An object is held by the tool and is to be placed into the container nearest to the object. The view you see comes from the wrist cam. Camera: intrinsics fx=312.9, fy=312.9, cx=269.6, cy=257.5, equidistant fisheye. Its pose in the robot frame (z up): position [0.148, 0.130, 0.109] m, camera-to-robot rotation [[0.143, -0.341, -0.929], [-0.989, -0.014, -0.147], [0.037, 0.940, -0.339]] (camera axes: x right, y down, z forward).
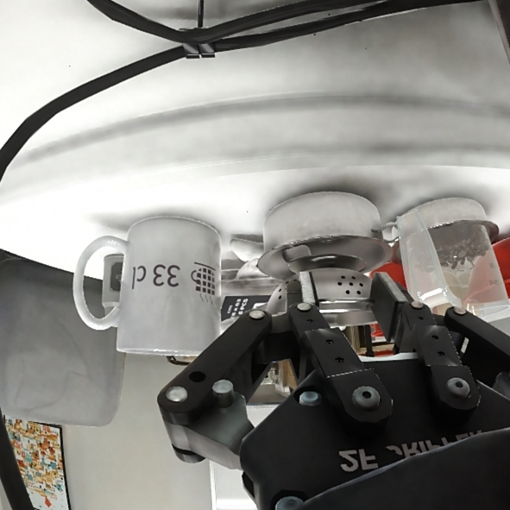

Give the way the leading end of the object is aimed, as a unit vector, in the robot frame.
[0.05, -0.05, -1.00]

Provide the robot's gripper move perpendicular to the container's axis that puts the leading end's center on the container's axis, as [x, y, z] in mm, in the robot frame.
[-1.5, 0.4, 0.0]

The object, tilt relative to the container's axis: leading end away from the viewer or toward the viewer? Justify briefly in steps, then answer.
If it were straight, the object would be seen about 72° from end-on
It's seen about 74° from end-on
Its rear end leans 74 - 72 = 2° away from the viewer, so its leading end points toward the viewer
Final answer: toward

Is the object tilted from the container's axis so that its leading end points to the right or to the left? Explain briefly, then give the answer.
Leading end at [327, 265]
30 mm back along its center line: [327, 306]
If it were straight, that would be at [330, 305]
The difference has a component of 2.9 px to the left
At about 1.41 px/mm, that's 2.9 / 1.41 = 2.1 mm
Its rear end leans asin(2.1 / 30) = 4° that way, so its leading end points to the right
Final answer: right

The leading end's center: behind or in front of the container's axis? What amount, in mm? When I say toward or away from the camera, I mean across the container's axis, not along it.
Unclear from this view: somewhere between 7.0 mm in front and 3.0 mm behind. I'd look again from closer, or from another side.

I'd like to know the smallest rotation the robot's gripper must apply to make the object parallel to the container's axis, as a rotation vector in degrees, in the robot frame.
[3, 3, 0]

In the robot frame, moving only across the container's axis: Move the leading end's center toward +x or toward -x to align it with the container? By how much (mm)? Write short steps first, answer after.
Move to the right ≈ -0.9 mm, along [0.34, -0.94, 0.00]
Move away from the viewer ≈ 1.3 mm, along [-0.94, -0.34, 0.00]
x: -0.9 × 0.34 + 1.3 × -0.94 = -1.5 mm
Final answer: -x, 1.5 mm

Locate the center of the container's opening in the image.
[325, 263]

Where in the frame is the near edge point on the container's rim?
[323, 240]

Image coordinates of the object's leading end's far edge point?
[328, 274]

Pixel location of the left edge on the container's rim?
[265, 269]

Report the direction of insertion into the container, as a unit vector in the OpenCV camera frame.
[-0.04, -0.94, 0.34]

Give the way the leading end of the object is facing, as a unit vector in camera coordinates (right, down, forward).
[0.02, -0.96, 0.30]

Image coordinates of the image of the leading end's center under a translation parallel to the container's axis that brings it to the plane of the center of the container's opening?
[326, 262]

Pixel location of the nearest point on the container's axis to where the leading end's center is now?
[325, 266]
